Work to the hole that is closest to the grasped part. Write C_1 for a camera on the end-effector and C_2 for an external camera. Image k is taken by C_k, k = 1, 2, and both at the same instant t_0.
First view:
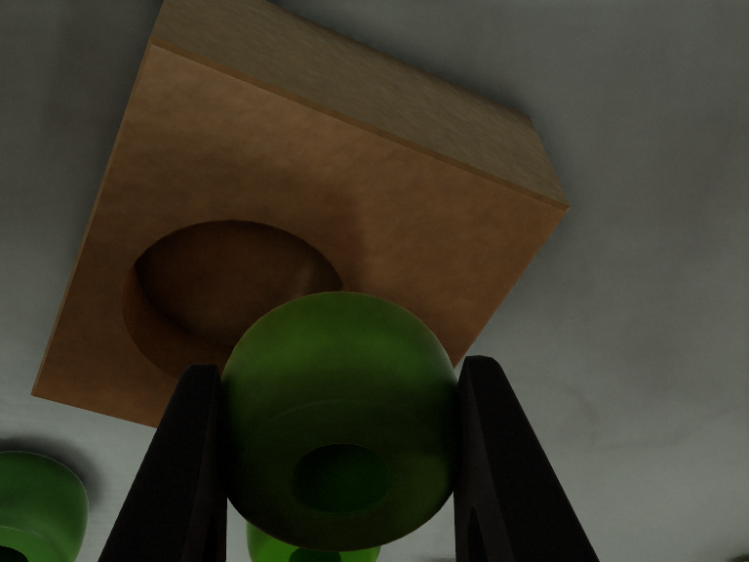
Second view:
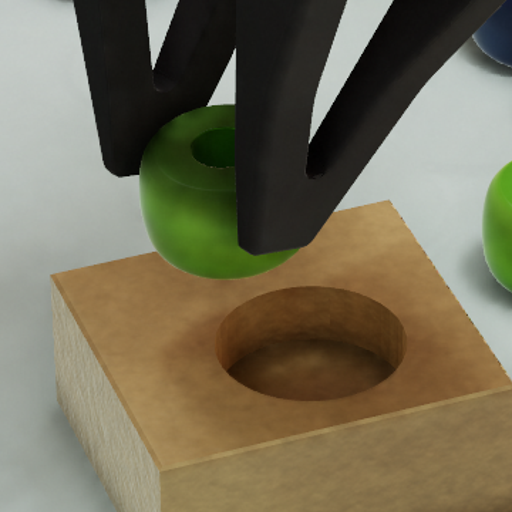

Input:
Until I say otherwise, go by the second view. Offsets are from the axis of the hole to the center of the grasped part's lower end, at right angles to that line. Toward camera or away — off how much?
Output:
7 mm away from the camera.
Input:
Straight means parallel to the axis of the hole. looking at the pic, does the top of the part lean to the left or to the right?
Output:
left
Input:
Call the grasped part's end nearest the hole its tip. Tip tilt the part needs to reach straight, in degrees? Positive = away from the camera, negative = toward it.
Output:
-4°
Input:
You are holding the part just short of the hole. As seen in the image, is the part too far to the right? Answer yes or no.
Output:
No
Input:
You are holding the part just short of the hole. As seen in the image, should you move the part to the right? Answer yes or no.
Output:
Yes
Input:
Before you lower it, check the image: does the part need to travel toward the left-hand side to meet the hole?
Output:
No
